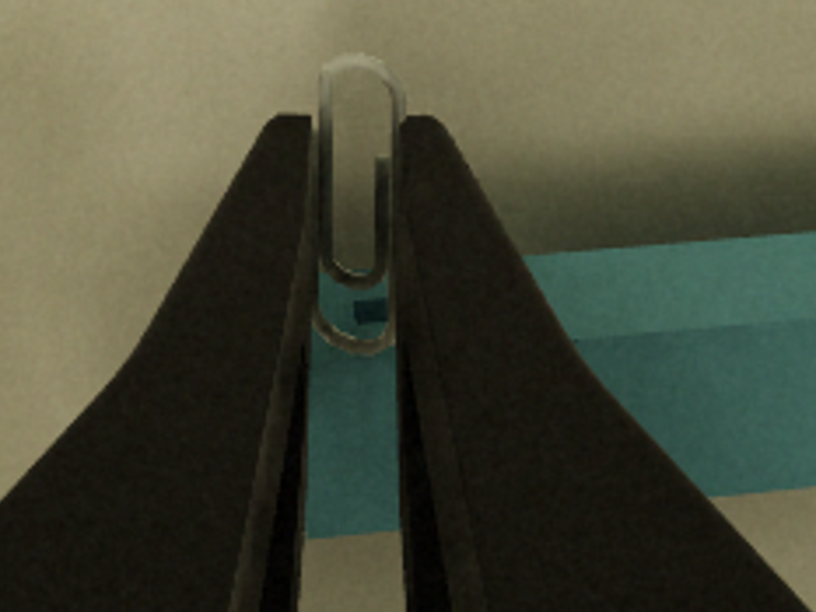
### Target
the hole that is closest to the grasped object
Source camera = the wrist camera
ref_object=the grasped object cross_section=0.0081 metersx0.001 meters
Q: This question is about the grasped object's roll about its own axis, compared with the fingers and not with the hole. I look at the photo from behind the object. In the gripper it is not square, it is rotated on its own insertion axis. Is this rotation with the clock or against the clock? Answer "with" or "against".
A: with
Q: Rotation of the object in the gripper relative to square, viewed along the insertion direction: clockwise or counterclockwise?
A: Clockwise
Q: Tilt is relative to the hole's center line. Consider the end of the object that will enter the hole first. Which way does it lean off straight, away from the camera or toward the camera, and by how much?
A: Away from the camera, 5°
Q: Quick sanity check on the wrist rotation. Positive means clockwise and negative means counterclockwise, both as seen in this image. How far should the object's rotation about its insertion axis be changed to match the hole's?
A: -24°
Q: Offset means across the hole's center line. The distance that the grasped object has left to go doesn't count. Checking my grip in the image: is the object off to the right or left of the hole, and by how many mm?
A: Left, 5 mm
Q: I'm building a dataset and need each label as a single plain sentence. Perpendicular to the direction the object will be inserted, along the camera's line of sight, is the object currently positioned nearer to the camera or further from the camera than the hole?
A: It is positioned nearer to the camera.
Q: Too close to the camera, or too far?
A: Too close.
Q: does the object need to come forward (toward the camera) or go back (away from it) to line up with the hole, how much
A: back, 6 mm
